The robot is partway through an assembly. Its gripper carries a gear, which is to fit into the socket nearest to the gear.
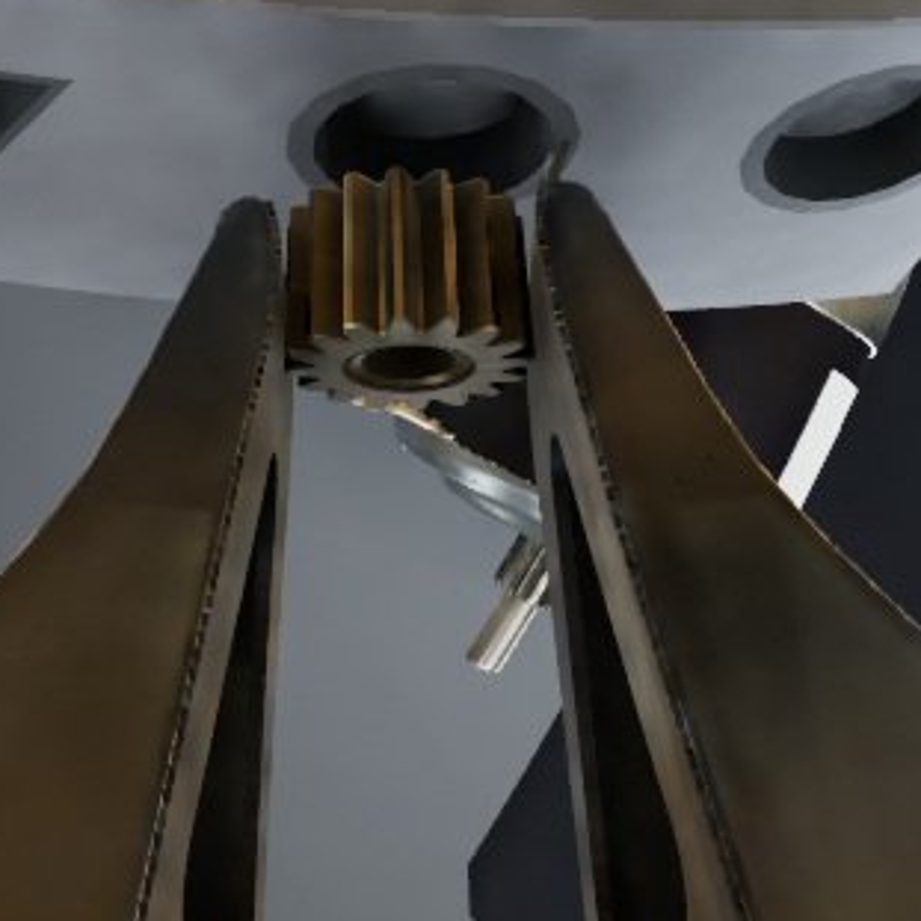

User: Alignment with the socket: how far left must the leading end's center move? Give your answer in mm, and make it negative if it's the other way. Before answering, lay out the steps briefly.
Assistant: Leading end at [404, 223], socket at [433, 148]
Gap along the axis ≈ 8.4 mm
Pushed straight in, it lands at [400, 137]
Its miss has a component of 32.1 px left
Scale that way ≈ 11.95 px/mm
Offset = 32.1 / 11.95 = 2.7 mm
Answer: -2.7

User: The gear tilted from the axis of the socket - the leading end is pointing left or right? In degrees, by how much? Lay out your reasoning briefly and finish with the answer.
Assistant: Leading end at [404, 223]
10 mm back along its center line: [407, 334]
If it were straight, that would be at [409, 333]
The difference has a component of 1.7 px left
At about 13.42 px/mm, that's 1.7 / 13.42 = 0.1 mm
Its tail end leans asin(0.1 / 10) = 1° that way, so its leading end points right
Answer: right, 1°

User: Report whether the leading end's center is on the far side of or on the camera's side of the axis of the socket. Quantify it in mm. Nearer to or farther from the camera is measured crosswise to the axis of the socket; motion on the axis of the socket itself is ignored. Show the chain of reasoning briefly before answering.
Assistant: Leading end at [404, 223], socket at [433, 148]
Gap along the axis ≈ 8.4 mm
Pushed straight in, it lands at [400, 137]
Its miss has a component of 12.6 px towards the camera
Scale that way ≈ 6.3 px/mm
Offset = 12.6 / 6.3 = 2.0 mm
Answer: camera's side, 2.0 mm

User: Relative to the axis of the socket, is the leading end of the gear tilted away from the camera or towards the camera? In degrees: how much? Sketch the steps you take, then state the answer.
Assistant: If it were straight, the gear would be seen about 61° from end-on
It's seen about 61° from end-on
Its tail end leans 61 - 61 = 0°
Answer: 0°

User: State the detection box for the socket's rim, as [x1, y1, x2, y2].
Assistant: [312, 80, 554, 207]

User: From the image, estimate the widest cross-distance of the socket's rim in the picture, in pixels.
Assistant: 242 px

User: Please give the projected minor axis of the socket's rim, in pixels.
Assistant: 127 px
